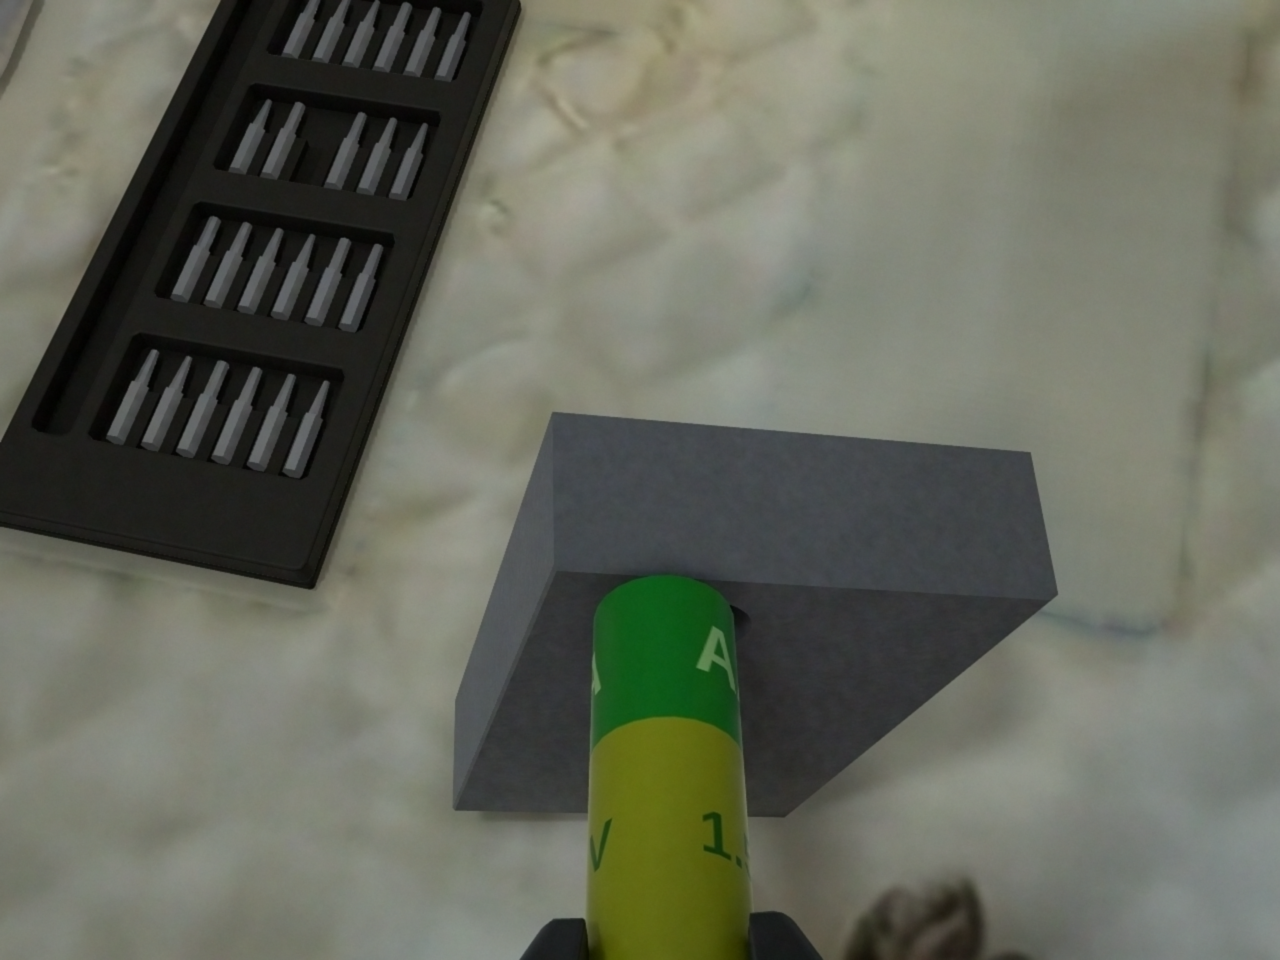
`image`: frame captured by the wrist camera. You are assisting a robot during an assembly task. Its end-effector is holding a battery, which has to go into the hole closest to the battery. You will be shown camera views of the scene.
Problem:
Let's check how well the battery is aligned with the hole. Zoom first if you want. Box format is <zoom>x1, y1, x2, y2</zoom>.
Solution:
<zoom>370, 270, 1060, 960</zoom>
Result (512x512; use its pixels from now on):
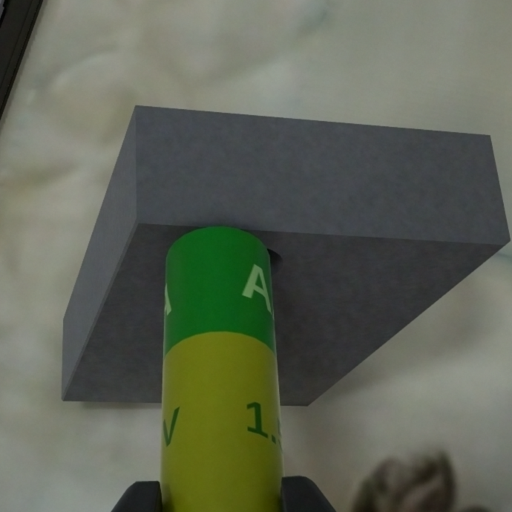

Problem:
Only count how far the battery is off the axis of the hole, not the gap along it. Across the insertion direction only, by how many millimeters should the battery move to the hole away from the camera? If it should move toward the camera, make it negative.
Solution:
+12.9 mm

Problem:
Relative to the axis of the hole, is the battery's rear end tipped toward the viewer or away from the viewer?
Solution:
toward

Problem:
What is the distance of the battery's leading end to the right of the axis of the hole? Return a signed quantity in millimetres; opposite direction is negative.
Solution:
-1.1

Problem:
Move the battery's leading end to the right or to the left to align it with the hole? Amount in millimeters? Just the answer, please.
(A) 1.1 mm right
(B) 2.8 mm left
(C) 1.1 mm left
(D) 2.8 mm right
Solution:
A

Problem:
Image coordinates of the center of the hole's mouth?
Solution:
[226, 266]

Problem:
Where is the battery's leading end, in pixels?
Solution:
[217, 254]

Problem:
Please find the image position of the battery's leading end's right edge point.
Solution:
[269, 252]

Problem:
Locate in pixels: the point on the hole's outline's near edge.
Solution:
[225, 243]

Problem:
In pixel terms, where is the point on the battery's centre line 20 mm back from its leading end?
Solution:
[220, 378]

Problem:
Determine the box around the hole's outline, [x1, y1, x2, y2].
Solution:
[169, 243, 283, 286]

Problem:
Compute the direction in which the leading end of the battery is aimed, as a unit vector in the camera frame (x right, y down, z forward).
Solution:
[0.00, -0.68, 0.73]

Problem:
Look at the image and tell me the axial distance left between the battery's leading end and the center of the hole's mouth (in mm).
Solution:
3.4

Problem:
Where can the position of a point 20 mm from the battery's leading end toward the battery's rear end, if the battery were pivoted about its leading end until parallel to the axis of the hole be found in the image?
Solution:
[225, 400]

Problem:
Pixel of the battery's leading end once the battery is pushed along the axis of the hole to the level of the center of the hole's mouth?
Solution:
[216, 231]

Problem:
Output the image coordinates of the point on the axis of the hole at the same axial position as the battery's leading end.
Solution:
[227, 287]
